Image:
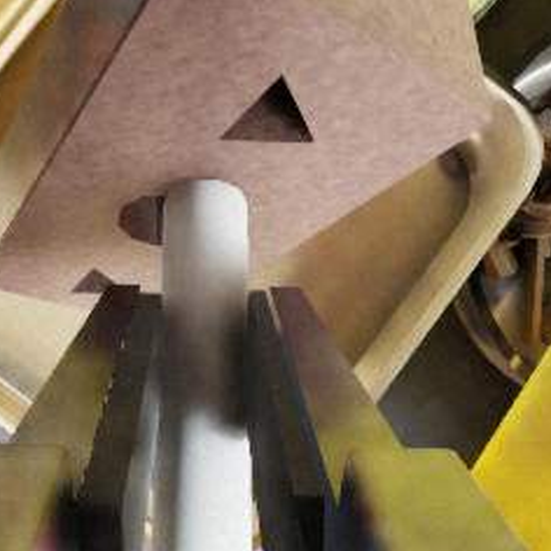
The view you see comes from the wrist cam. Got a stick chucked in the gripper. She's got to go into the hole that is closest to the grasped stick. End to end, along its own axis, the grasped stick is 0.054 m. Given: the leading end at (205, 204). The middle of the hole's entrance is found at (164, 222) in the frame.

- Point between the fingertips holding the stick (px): (203, 341)
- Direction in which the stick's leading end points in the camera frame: [0.01, -0.96, 0.29]
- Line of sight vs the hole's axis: 58°
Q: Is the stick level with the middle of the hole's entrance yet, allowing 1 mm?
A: Yes
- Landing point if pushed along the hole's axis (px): (205, 200)
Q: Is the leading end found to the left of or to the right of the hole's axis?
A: Right
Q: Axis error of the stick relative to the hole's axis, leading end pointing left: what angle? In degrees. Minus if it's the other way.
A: -1
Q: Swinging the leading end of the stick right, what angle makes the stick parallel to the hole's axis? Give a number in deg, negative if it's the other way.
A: -1
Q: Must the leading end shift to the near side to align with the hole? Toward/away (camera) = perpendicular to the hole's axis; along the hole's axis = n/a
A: No
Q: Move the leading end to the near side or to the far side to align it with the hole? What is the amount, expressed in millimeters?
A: 6 mm to the far side
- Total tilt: 1°
